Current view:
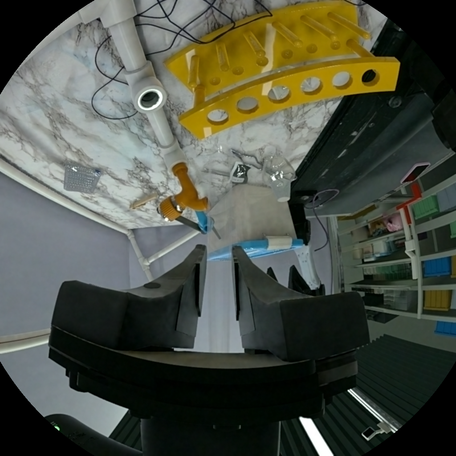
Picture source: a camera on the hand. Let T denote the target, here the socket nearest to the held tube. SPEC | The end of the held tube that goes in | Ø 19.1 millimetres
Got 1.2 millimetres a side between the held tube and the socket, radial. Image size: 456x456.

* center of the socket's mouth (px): (218, 117)
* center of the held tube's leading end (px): (221, 144)
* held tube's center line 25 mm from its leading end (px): (220, 170)
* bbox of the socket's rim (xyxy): [207, 109, 229, 125]
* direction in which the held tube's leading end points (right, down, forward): [0.01, -1.00, 0.03]
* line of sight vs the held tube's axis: 61.9 degrees
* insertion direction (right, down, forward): [-0.09, -0.97, 0.23]
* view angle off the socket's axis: 41.9 degrees
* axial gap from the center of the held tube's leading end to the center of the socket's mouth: 0.0361 m
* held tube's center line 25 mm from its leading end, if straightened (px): (223, 167)
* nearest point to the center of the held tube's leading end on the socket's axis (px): (220, 144)
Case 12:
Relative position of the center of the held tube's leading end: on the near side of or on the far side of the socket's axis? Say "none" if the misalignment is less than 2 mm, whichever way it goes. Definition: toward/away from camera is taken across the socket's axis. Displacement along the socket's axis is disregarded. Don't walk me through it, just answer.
none
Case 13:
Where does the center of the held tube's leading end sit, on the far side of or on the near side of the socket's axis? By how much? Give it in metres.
far side, 0.0004 m
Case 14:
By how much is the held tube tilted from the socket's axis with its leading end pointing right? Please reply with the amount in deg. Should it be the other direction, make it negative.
5.8
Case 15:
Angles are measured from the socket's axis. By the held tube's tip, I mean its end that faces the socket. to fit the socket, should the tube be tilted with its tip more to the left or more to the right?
left
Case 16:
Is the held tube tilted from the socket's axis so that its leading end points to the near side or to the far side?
near side
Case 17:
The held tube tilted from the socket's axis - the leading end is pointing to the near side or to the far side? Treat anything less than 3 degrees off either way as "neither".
near side
